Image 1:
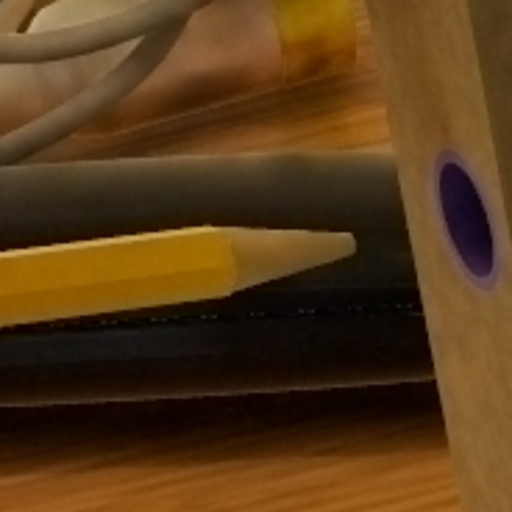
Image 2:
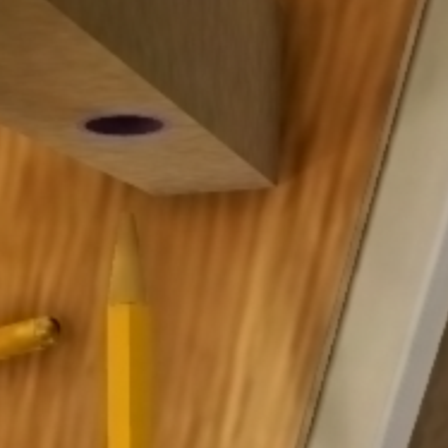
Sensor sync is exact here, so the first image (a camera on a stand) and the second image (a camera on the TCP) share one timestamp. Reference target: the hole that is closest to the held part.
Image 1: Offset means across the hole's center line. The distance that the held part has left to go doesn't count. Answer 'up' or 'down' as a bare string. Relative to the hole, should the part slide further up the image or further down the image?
down

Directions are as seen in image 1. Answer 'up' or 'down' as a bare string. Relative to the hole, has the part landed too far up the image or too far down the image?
up

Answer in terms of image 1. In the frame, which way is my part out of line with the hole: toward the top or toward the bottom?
top

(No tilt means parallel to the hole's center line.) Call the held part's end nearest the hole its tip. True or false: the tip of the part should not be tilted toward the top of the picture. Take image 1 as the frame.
False

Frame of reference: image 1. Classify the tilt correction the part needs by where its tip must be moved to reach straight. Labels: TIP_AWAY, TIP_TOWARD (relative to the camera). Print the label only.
TIP_TOWARD

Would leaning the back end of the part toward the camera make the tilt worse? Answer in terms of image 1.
Yes

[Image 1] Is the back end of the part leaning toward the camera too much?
Yes

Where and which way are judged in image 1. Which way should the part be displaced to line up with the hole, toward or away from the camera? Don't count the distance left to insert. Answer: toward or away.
away
